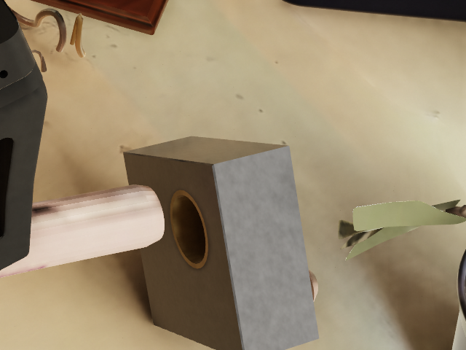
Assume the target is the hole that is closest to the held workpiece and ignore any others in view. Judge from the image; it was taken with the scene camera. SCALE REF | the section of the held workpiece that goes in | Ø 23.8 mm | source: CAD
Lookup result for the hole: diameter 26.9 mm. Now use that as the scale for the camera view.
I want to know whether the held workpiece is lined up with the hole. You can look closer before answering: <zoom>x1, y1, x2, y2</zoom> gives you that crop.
<zoom>10, 80, 270, 340</zoom>
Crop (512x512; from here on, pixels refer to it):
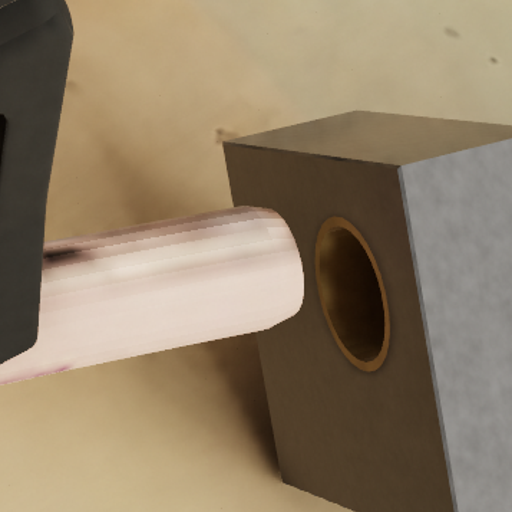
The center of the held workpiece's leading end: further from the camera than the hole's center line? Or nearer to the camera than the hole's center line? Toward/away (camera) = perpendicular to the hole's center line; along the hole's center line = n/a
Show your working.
Leading end at (278, 261), hole at (351, 294)
Gap along the axis ≈ 17.0 mm
Pushed straight in, it lands at (358, 241)
Its miss has a component of 20.0 px nearer to the camera
Scale that way ≈ 2.18 px/mm
Offset = 20.0 / 2.18 = 9.2 mm
Answer: nearer
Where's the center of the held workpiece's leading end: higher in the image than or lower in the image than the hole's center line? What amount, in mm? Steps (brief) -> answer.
Leading end at (278, 261), hole at (351, 294)
Gap along the axis ≈ 17.0 mm
Pushed straight in, it lands at (358, 241)
Its miss has a component of 49.6 px toward the top of the picture
Scale that way ≈ 5.22 px/mm
Offset = 49.6 / 5.22 = 9.5 mm
Answer: 9.5 mm higher
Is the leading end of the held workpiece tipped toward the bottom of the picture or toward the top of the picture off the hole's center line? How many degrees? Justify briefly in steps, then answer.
Leading end at (278, 261)
30 mm back along its center line: (131, 298)
If it were straight, that would be at (131, 299)
The difference has a component of 1.8 px toward the top of the picture
At about 5.5 px/mm, that's 1.8 / 5.5 = 0.3 mm
Its rear end leans asin(0.3 / 30) = 1° that way, so its leading end points toward the bottom of the picture
Answer: 1° down
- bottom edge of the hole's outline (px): (369, 362)
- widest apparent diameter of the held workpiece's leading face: 114 px
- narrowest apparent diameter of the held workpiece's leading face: 45 px
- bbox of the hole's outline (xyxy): [319, 226, 384, 362]
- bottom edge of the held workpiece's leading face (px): (292, 317)
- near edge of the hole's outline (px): (380, 287)
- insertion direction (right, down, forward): [0.86, -0.22, 0.45]
